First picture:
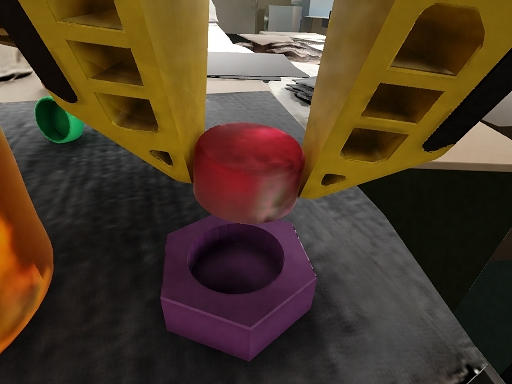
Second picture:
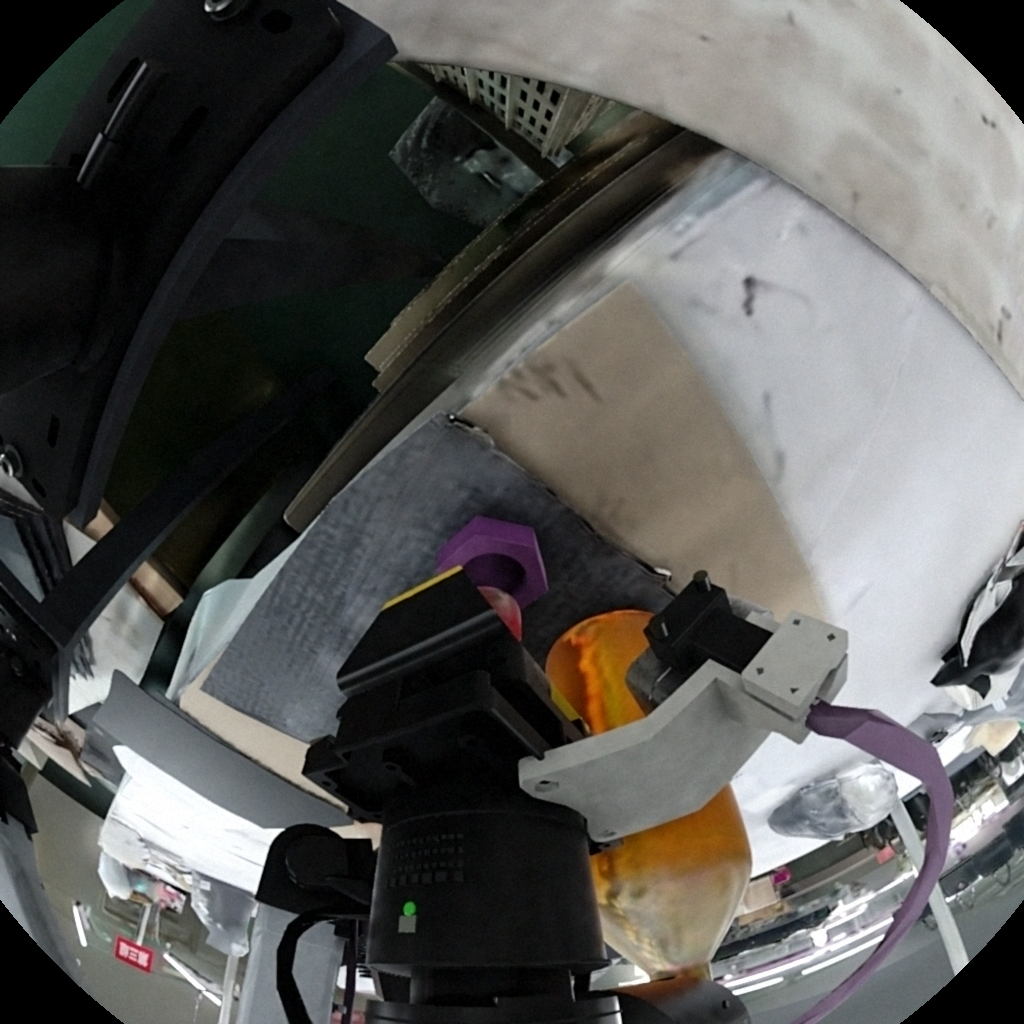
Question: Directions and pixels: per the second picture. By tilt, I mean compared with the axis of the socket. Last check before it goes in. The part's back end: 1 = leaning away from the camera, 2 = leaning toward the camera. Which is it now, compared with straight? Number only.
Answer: 2

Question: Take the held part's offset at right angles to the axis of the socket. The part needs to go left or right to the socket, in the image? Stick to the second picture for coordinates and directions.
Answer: Right

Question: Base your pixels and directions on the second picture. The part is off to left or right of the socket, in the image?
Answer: Left
